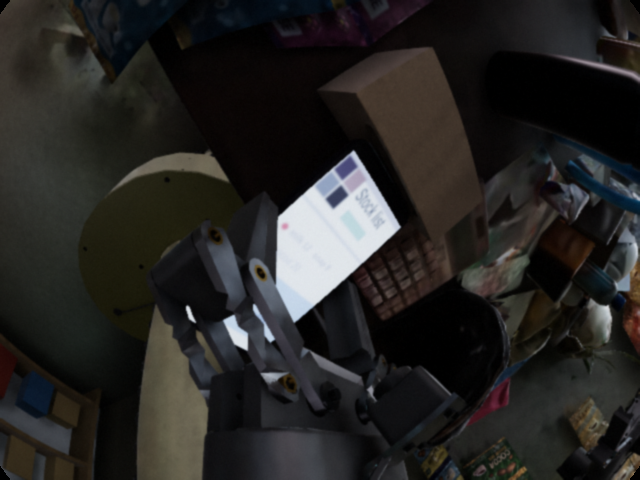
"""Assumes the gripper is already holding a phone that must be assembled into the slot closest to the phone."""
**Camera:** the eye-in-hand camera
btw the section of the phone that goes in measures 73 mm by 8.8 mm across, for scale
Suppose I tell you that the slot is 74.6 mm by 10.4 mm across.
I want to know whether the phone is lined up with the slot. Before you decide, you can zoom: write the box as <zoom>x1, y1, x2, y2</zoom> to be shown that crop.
<zoom>180, 60, 480, 360</zoom>
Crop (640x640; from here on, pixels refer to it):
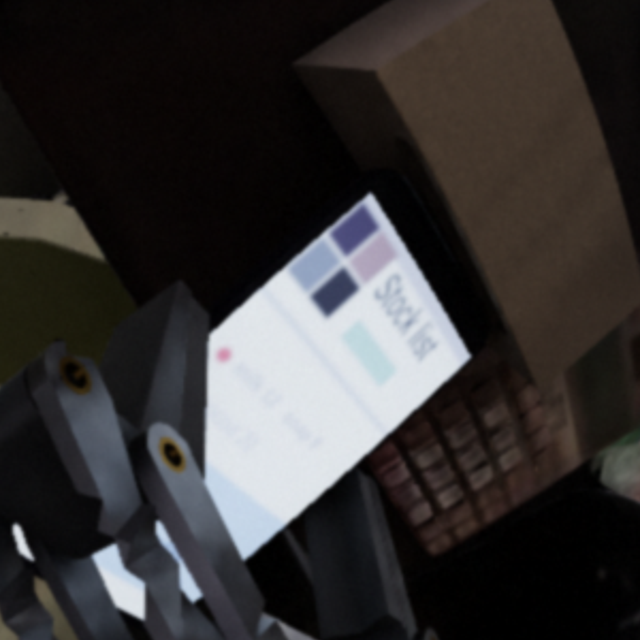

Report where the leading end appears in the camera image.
[447, 253]

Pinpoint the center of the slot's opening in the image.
[458, 244]

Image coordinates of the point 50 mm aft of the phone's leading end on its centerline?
[322, 366]

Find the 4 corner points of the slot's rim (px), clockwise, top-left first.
[389, 133], [407, 139], [510, 339], [492, 324]

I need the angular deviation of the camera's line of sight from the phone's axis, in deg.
71°

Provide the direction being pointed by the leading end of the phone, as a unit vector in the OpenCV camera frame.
[0.74, -0.67, -0.01]

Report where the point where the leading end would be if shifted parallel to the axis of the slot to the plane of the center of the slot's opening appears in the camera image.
[452, 249]

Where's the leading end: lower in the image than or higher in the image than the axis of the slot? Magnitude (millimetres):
0.0 mm

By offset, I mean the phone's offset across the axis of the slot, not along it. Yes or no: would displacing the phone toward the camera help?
Yes

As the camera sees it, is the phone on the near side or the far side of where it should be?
the far side

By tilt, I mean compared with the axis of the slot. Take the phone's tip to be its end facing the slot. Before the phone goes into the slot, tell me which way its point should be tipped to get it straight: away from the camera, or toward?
Toward

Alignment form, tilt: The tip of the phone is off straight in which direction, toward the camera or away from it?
The tip is off straight by 5° away from the camera.

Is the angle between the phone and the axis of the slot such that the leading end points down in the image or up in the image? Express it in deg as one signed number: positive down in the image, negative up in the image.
-4

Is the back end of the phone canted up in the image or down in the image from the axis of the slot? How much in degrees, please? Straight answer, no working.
Down, 4°
